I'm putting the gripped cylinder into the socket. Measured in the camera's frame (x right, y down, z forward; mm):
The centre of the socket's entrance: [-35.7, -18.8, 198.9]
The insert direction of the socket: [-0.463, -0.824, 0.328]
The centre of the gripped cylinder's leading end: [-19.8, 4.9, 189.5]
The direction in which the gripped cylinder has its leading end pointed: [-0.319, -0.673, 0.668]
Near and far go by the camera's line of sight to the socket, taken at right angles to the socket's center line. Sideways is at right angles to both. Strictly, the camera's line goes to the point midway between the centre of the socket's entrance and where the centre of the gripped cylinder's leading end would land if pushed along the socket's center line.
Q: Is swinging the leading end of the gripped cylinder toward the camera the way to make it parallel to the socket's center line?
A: Yes
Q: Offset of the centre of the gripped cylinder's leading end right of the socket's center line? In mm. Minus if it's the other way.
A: 2.3
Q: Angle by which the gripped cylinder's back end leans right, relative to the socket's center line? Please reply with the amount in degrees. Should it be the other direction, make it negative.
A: -6
